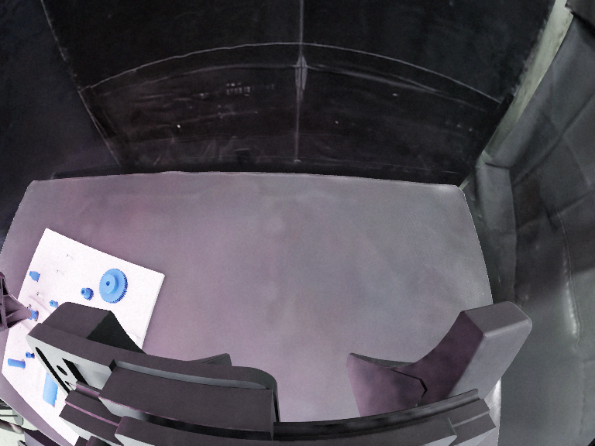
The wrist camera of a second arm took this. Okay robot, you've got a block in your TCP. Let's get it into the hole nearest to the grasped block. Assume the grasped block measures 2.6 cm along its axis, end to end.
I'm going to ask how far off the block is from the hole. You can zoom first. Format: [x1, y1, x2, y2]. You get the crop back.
[0, 250, 100, 350]
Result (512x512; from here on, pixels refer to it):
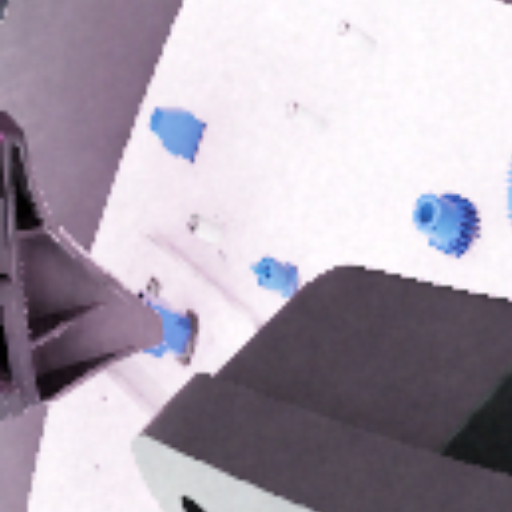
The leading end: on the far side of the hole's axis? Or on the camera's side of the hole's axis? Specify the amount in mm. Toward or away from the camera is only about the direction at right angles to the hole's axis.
Unclear from this view: somewhere between 9.0 mm to the camera's side and 4.0 mm to the far side. A closer look or another angle would help.
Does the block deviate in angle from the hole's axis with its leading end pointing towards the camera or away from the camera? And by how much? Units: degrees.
Can't tell exactly from this view: somewhere between 19° towards and 10° away. I'd look again from closer, or from another side.
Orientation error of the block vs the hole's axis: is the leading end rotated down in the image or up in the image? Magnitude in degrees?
Hard to tell from this view: somewhere between 20° up and 9° down. A closer look or another angle would help.
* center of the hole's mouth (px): [188, 338]
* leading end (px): [183, 336]
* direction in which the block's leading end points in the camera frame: [-0.03, 0.50, 0.87]
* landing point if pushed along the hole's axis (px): [188, 338]
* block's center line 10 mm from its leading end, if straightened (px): [165, 330]
